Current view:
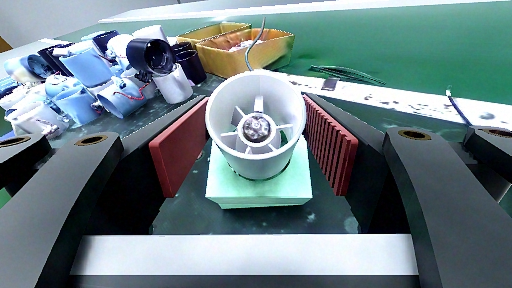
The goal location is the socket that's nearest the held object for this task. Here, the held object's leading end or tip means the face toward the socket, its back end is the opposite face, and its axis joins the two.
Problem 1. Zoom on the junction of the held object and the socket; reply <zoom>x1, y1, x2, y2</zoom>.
<zoom>190, 60, 340, 210</zoom>
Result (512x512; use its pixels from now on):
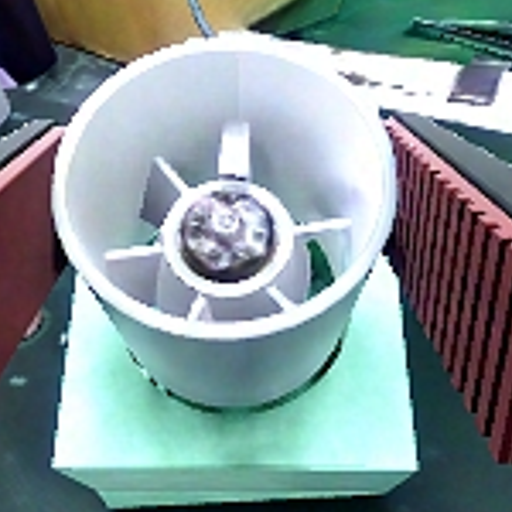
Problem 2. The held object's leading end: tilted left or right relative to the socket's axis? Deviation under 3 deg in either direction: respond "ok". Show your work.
Leading end at (231, 293)
50 mm back along its center line: (224, 188)
If it were straight, that would be at (216, 175)
The difference has a component of 6.0 px right
At about 5.81 px/mm, that's 6.0 / 5.81 = 1.0 mm
Its back end leans asin(1.0 / 50) = 1° that way, so its leading end points left
Answer: ok
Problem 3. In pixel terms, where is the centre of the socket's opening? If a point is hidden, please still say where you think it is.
(234, 300)
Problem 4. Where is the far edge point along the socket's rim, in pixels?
(223, 203)
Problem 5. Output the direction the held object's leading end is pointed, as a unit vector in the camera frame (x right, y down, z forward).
[0.03, 0.37, 0.93]
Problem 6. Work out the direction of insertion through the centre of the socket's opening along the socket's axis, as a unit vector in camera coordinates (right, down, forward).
[0.06, 0.42, 0.91]
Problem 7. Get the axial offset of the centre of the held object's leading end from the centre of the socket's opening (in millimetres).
3.5
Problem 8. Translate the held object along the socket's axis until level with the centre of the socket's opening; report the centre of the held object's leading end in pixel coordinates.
(231, 299)
